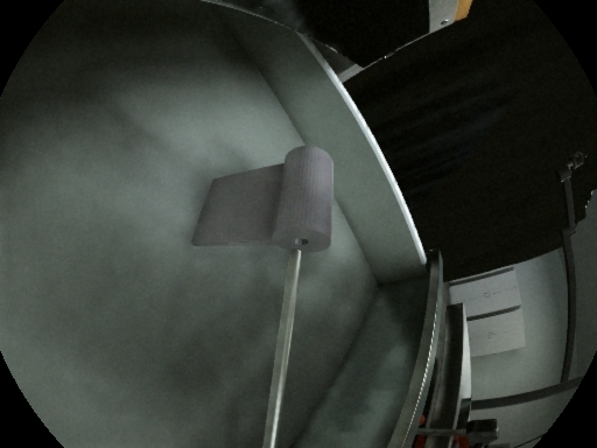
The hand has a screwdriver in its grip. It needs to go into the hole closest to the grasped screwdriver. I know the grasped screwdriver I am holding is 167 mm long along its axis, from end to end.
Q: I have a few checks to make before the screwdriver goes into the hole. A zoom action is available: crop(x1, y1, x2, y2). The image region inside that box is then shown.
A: crop(240, 210, 360, 330)
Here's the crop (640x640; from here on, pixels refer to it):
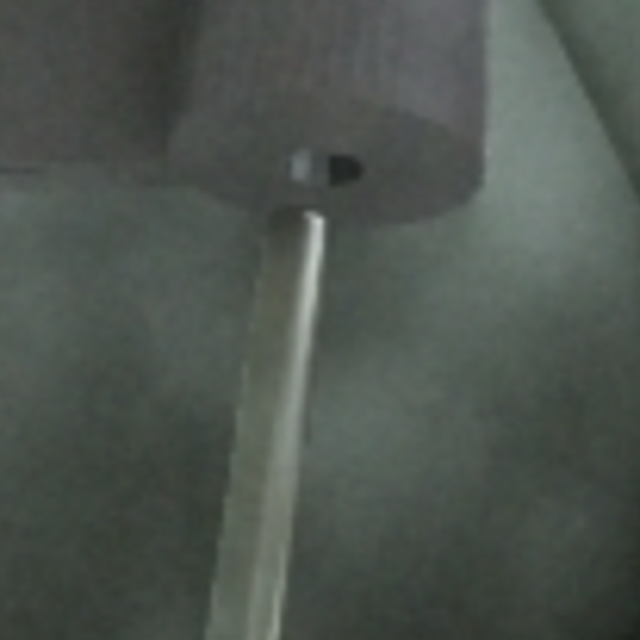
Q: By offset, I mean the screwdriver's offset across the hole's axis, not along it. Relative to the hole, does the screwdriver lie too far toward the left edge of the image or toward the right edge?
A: It lies too far toward the left edge.
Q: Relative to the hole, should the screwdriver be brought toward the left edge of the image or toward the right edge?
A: It should be brought toward the right edge.
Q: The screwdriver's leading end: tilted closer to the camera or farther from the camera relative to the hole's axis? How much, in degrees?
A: 0°
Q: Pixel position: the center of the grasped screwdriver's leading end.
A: [301, 213]
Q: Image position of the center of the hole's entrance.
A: [324, 169]
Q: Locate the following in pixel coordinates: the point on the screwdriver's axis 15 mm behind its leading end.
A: [273, 425]
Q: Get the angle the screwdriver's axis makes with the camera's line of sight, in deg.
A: 68
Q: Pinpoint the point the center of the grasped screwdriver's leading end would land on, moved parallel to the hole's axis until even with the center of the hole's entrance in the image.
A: [305, 176]
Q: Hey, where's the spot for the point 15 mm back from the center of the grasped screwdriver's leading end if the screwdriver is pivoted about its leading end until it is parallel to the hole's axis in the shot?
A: [278, 425]
